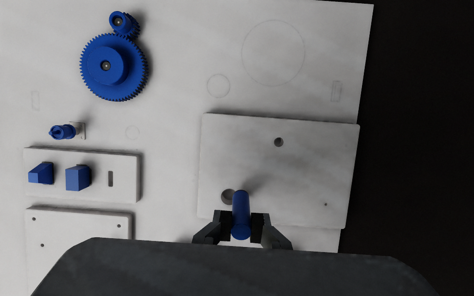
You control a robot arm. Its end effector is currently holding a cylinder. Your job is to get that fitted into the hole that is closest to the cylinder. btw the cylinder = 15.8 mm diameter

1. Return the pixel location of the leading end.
(240, 196)
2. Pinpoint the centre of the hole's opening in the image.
(229, 196)
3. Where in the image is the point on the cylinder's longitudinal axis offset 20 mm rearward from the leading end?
(240, 209)
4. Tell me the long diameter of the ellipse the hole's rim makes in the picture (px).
17 px
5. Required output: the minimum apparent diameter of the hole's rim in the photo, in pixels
16 px
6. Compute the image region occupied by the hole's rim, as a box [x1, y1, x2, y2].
[221, 188, 237, 204]
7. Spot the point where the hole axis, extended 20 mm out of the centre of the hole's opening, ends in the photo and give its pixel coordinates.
(228, 204)
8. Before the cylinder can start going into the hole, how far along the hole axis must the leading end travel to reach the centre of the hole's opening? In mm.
Hard to tell from this far: about 0 to 17 mm. A closer look would help.
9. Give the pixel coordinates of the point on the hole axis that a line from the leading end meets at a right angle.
(228, 200)
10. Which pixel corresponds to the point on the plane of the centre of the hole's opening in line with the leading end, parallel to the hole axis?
(240, 193)
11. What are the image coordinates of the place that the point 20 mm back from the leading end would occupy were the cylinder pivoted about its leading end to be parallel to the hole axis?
(240, 204)
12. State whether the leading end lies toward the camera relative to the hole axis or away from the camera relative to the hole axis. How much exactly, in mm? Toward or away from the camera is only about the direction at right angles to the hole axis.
Toward, 4 mm
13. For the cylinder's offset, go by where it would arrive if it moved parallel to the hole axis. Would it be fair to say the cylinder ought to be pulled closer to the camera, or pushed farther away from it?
pushed
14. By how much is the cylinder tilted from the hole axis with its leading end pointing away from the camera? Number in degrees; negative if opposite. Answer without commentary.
-12.7
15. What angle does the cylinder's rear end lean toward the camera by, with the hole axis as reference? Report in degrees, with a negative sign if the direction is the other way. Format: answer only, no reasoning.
-12.7
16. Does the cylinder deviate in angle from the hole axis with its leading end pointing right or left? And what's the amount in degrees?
Left, 1.4°
